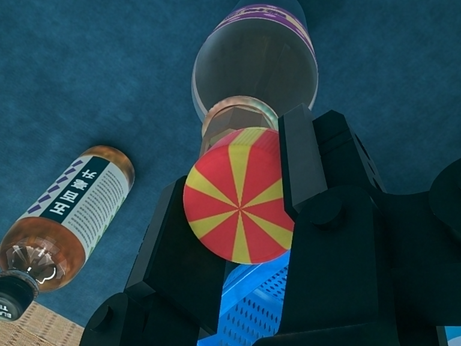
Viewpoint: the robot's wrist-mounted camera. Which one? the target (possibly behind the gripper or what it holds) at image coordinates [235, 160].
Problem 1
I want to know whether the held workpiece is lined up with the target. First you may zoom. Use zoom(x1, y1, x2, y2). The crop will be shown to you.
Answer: zoom(130, 0, 410, 280)
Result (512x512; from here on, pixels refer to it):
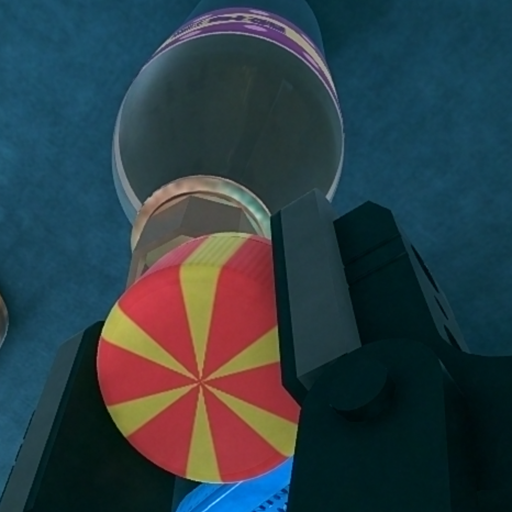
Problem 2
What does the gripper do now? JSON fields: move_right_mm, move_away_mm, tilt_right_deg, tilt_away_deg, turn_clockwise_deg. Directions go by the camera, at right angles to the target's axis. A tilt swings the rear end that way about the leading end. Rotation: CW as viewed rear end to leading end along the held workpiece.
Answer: {"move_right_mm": -8.1, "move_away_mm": 7.4, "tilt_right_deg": 12, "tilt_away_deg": 13, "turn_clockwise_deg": 0}
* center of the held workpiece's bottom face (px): [235, 338]
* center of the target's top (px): [193, 293]
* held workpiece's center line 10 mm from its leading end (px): [217, 360]
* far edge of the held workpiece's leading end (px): [211, 430]
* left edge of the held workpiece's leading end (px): [135, 312]
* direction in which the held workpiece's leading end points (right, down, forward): [0.30, -0.27, 0.91]
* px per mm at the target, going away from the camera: 4.7
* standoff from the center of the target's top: 23.4 mm
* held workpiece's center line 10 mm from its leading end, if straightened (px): [230, 378]
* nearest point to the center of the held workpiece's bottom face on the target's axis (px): [174, 368]
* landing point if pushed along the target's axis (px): [244, 265]
